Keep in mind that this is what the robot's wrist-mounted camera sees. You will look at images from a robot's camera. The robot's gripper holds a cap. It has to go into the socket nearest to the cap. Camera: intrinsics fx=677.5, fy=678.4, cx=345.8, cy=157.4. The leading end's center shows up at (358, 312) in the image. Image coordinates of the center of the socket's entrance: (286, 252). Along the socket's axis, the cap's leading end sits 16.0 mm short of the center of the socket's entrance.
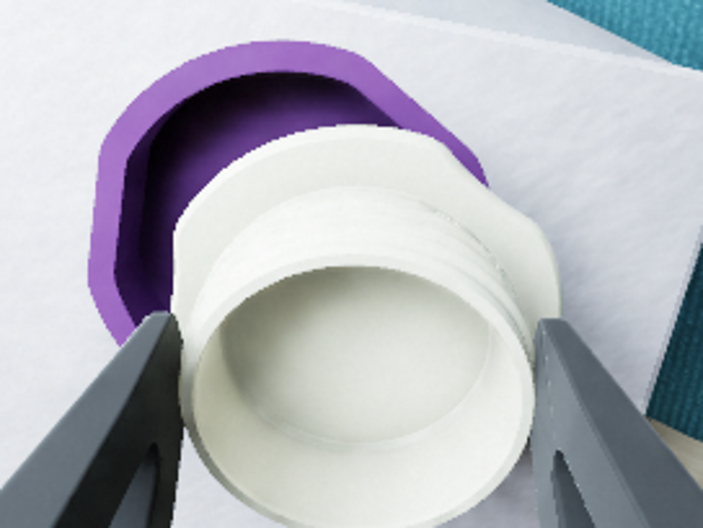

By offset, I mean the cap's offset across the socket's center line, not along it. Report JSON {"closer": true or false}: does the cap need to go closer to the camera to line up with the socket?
{"closer": true}
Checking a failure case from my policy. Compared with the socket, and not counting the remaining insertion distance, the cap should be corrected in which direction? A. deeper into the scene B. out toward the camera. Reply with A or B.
B
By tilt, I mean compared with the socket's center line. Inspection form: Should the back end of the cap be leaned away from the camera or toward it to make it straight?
The back end should be leaned 7° toward the camera.
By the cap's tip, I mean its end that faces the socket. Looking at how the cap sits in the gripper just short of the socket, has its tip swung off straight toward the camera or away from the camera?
Its tip has swung 7° toward the camera.
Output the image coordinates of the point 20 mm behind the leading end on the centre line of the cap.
(356, 397)
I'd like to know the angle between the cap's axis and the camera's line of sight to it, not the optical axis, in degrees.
33°
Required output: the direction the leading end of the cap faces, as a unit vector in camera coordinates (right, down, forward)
[0.03, -0.35, 0.94]
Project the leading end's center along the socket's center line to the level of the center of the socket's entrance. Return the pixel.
(360, 271)
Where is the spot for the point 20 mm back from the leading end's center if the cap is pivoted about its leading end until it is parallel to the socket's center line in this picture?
(354, 381)
